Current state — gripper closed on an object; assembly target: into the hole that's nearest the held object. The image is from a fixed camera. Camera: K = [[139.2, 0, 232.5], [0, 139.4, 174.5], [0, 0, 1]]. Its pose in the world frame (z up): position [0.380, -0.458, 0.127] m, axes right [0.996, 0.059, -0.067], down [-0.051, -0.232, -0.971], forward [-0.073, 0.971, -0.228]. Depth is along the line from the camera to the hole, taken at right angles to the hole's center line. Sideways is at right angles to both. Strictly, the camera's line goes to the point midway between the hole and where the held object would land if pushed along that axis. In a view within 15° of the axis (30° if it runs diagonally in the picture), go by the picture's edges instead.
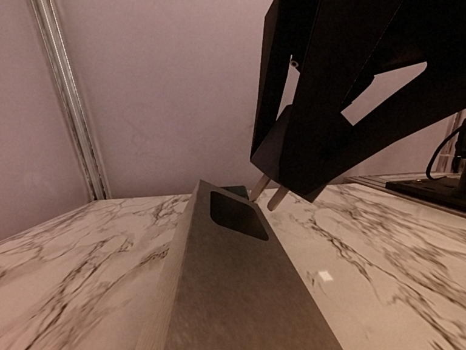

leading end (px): x=259, y=205
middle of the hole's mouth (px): x=237, y=212
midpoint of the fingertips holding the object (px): x=275, y=174
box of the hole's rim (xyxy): [210, 189, 272, 243]
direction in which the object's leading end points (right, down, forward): [-0.53, 0.82, 0.20]
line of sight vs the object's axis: 75 degrees
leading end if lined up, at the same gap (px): x=247, y=196
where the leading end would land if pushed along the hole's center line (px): x=248, y=221
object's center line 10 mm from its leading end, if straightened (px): x=270, y=189
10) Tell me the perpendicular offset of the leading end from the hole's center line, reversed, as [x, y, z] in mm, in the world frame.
[-6.3, 3.1, 4.0]
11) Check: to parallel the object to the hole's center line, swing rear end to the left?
yes
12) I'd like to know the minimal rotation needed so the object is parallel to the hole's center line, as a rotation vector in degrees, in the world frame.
[1, -3, -1]
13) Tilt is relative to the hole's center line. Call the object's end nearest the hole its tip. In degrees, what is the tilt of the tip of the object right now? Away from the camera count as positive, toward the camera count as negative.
-2°
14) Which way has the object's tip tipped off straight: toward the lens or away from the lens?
Toward the lens, by 2°.
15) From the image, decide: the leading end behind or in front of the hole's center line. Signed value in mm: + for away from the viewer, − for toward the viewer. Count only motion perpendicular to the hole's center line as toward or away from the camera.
-1
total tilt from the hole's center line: 4 degrees
